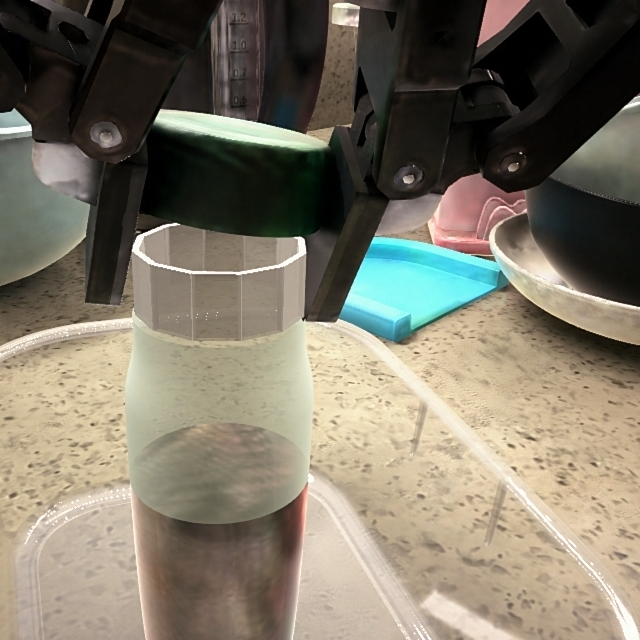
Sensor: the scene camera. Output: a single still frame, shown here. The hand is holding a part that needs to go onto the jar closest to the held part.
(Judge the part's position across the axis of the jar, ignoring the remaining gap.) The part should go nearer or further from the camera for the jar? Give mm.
Nearer, 3.5 mm.

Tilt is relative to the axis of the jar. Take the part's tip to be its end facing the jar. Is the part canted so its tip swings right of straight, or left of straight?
Left

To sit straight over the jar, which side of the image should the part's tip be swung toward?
Right

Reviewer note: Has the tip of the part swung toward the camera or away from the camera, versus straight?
The tip has swung 4° toward the camera.

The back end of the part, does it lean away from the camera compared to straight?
Yes

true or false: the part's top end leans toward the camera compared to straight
false
